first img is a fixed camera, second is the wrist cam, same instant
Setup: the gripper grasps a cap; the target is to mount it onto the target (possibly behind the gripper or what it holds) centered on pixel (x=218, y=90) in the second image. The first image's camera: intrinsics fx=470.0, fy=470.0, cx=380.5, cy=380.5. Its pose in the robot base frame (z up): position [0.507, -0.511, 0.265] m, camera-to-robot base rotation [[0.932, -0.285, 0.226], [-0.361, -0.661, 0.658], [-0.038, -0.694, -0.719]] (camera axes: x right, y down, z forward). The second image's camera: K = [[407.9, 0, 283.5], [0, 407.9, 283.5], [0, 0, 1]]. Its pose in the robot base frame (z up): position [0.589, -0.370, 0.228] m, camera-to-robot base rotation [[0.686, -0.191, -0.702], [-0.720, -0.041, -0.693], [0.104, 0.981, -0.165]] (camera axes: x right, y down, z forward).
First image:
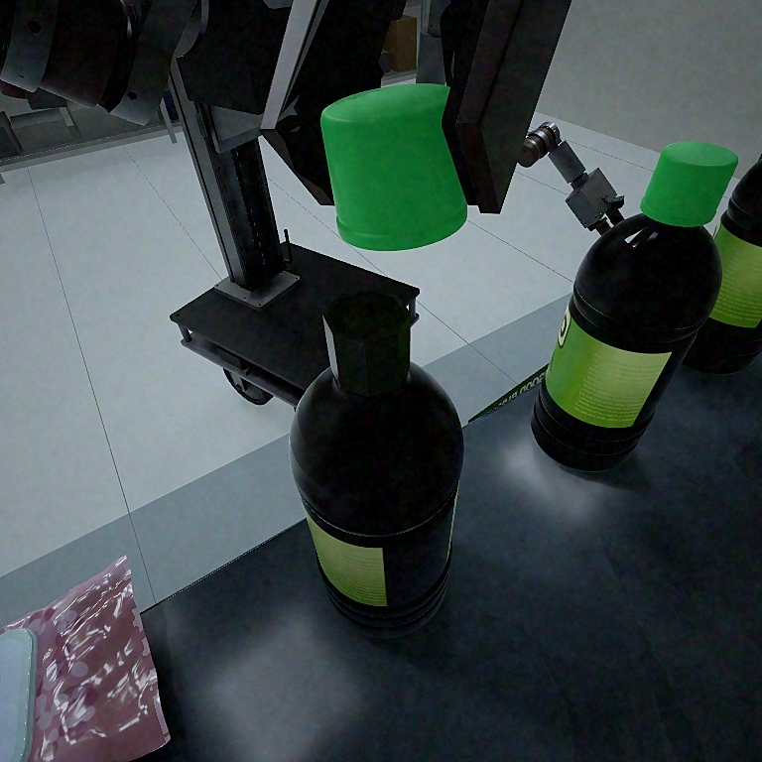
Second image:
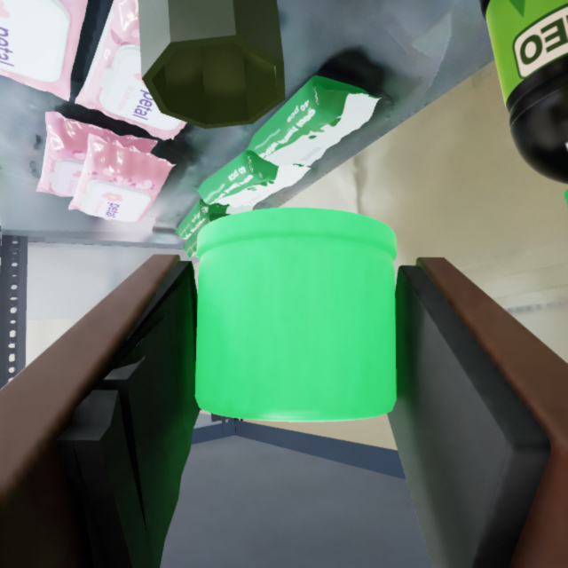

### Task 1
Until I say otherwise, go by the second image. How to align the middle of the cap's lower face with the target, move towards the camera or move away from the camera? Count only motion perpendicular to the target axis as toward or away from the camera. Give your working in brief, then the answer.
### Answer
The second image: leading end at [296, 242], target at [218, 90]
The first image: leading end at [402, 221], target at [366, 313]
Let g be the gap along the axis, d the offset away from the second image's camera, and s the offset to the right in the second image
s ≈ 10.2 mm
In the second image it looks 21.8 mm out along the axis: 0.82 g + 0.58 d - 0.05 s = 21.8
In the first image it looks 20.9 mm out along the axis: 0.79 g - 0.53 d - 0.31 s = 20.9
Solving: g = 28.9 mm, d = -2.4 mm
Answer: Away

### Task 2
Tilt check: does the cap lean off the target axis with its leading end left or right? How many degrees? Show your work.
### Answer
Leading end at [296, 242]
20 mm back along its center line: [295, 372]
If it were straight, that would be at [310, 371]
The difference has a component of 15.7 px left
At about 6.74 px/mm, that's 15.7 / 6.74 = 2.3 mm
Its tail end leans asin(2.3 / 20) = 7° that way, so its leading end points right
Answer: 7° right

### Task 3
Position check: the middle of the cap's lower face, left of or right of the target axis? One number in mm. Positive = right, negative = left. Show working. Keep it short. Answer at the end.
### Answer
Leading end at [296, 242], target at [218, 90]
Gap along the axis ≈ 28.9 mm
Pushed straight on, it lands at [277, 76]
Its miss has a component of 59.7 px right
Scale that way ≈ 5.86 px/mm
Offset = 59.7 / 5.86 = 10.2 mm
Answer: 10.2
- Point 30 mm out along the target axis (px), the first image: [358, 213]
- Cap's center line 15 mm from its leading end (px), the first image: [394, 153]
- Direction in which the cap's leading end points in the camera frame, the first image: [0.13, 0.73, 0.67]
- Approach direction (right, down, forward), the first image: [0.04, 0.69, 0.72]
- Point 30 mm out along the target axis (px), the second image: [233, 258]
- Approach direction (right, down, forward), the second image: [-0.10, -0.98, 0.17]
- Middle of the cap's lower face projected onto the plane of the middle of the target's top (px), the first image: [402, 318]
